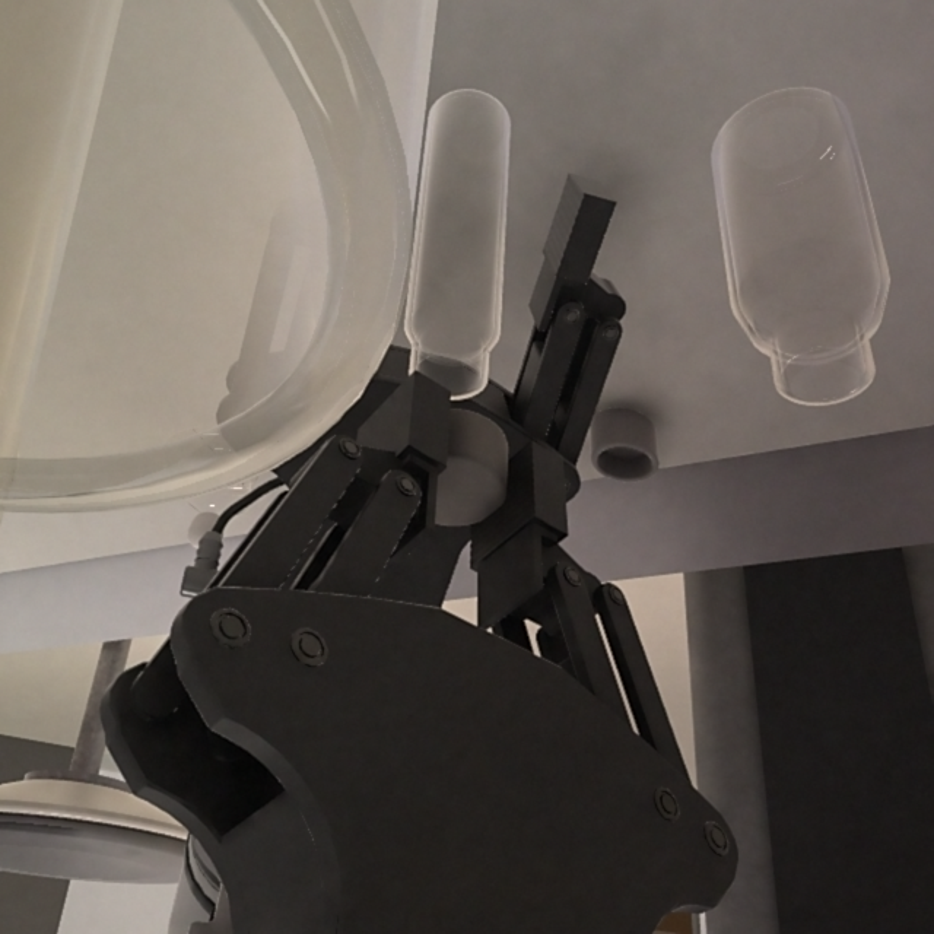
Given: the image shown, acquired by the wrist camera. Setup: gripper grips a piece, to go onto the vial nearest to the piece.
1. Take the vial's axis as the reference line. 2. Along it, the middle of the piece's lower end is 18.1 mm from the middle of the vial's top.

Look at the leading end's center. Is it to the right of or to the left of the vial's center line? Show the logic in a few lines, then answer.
Leading end at x=454, y=444, vial at x=447, y=382
Gap along the axis ≈ 18.1 mm
Pushed straight on, it lands at x=460, y=368
Its miss has a component of 11.3 px right
Scale that way ≈ 4.96 px/mm
Offset = 11.3 / 4.96 = 2.3 mm
Answer: Right

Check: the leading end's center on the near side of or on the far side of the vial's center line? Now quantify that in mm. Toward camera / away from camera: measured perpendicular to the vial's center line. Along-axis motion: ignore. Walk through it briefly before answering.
Leading end at x=454, y=444, vial at x=447, y=382
Gap along the axis ≈ 18.1 mm
Pushed straight on, it lands at x=460, y=368
Its miss has a component of 14.8 px to the near side
Scale that way ≈ 2.96 px/mm
Offset = 14.8 / 2.96 = 5.0 mm
Answer: Near side, 5.0 mm

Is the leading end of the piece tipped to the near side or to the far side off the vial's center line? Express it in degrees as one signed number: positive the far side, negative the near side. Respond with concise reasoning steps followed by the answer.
Leading end at x=454, y=444
10 mm back along its center line: x=450, y=484
If it were straight, that would be at x=451, y=490
The difference has a component of 5.5 px to the near side
At about 2.72 px/mm, that's 5.5 / 2.72 = 2.0 mm
Its back end leans asin(2.0 / 10) = 12° that way, so its leading end points to the far side
Answer: 12
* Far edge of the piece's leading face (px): x=451, y=480
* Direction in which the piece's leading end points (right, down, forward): [0.06, -0.73, 0.68]
